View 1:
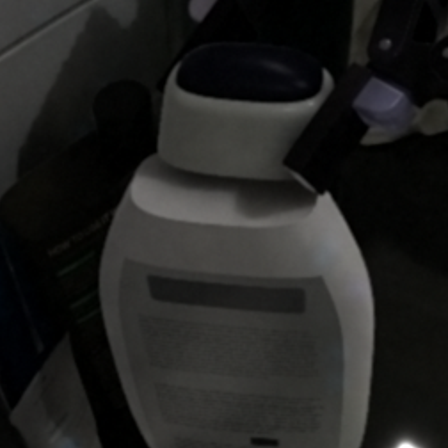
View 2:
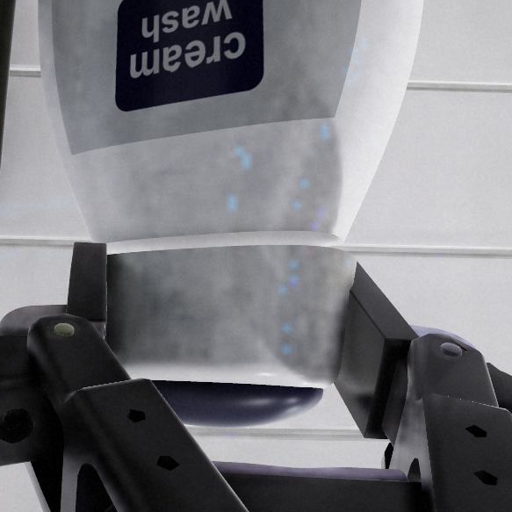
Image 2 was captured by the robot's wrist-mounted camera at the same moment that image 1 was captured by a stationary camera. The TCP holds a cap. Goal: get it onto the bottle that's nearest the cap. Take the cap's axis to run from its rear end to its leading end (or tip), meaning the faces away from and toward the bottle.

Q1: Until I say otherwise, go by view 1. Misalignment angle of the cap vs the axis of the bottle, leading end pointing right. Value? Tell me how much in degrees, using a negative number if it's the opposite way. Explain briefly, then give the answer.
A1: Leading end at (250, 143)
30 mm back along its center line: (249, 65)
If it were straight, that would be at (248, 69)
The difference has a component of 1.2 px right
At about 3.36 px/mm, that's 1.2 / 3.36 = 0.4 mm
Its rear end leans asin(0.4 / 30) = 1° that way, so its leading end points left
Answer: -1
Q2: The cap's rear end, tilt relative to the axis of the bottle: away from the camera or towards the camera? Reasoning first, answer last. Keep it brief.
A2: Leading end at (250, 143)
30 mm back along its center line: (249, 65)
If it were straight, that would be at (248, 69)
The difference has a component of 3.6 px away from the camera
At about 2.09 px/mm, that's 3.6 / 2.09 = 1.7 mm
Its rear end leans asin(1.7 / 30) = 3° that way, so its leading end points towards the camera
Answer: away
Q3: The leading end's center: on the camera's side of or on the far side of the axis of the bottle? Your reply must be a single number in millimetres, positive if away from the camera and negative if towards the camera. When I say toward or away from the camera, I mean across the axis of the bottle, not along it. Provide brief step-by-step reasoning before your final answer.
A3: View 1: leading end at (250, 143), bottle at (224, 185)
View 2: leading end at (214, 262), bottle at (213, 245)
Let g be the gap along the axis, d the offset away from view 1's camera, and s the offset to the right in view 1
s ≈ 8.8 mm
In view 1 it looks 12.5 mm out along the axis: 0.7 g + 0.71 d - 0.02 s = 12.5
In view 2 it looks 3.7 mm out along the axis: 0.99 g - 0.12 d - 0.08 s = 3.7
Solving: g = 5.9 mm, d = 12.0 mm
Answer: 12.0
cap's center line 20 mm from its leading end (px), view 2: (212, 354)
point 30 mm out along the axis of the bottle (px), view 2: (214, 373)
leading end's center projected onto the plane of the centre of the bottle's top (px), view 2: (213, 235)
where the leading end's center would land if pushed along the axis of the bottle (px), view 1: (250, 156)
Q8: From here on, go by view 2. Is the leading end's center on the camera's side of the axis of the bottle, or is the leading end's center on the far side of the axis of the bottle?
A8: camera's side
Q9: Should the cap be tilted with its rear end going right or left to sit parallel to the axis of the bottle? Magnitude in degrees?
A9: 1 degree right
